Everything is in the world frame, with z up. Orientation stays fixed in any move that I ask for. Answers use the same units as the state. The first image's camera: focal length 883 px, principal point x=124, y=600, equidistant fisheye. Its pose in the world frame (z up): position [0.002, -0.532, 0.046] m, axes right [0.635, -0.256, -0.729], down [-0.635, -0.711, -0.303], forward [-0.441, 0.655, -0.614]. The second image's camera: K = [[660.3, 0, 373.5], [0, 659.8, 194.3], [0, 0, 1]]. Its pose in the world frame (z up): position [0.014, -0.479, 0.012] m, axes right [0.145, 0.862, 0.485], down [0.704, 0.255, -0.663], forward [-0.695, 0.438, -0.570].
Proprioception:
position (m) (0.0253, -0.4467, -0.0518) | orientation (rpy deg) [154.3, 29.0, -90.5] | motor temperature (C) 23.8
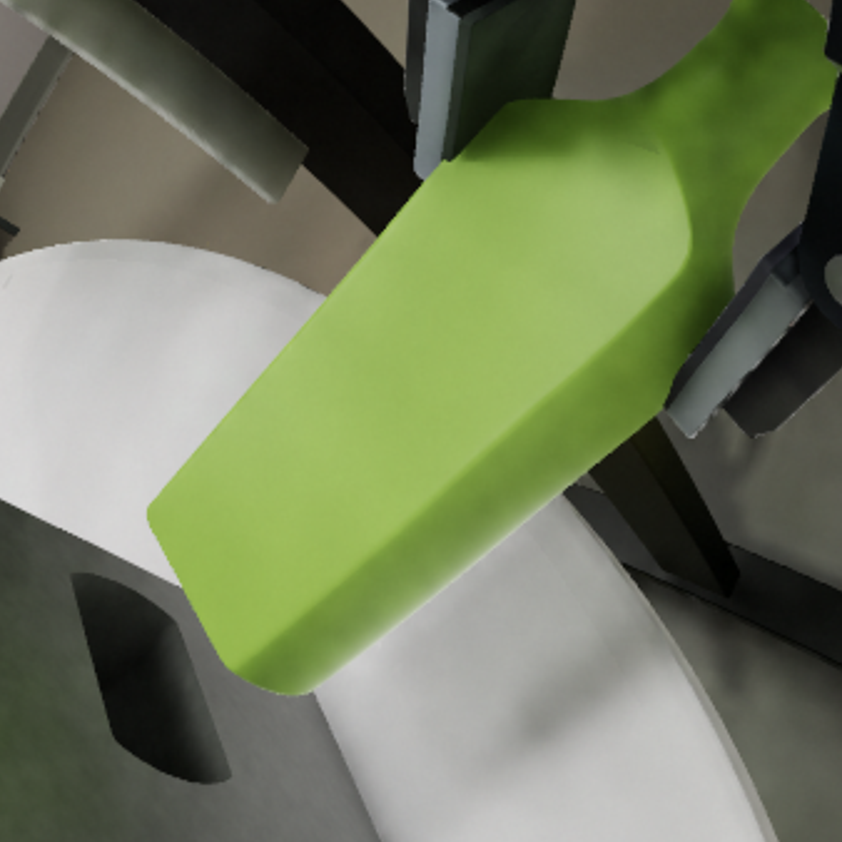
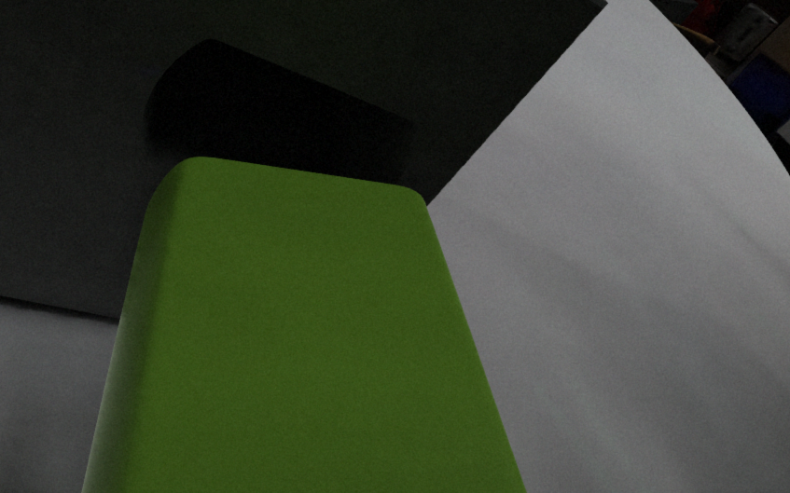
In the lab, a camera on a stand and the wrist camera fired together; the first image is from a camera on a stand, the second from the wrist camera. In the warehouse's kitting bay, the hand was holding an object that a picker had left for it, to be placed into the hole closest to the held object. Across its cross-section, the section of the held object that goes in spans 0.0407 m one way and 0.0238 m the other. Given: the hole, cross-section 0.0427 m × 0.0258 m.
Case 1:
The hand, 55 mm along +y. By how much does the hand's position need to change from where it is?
(0.0000, 0.0550, 0.0000)
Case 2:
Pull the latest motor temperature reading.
23.8 C
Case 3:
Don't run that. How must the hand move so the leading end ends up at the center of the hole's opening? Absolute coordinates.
(0.0058, -0.4463, -0.0521)
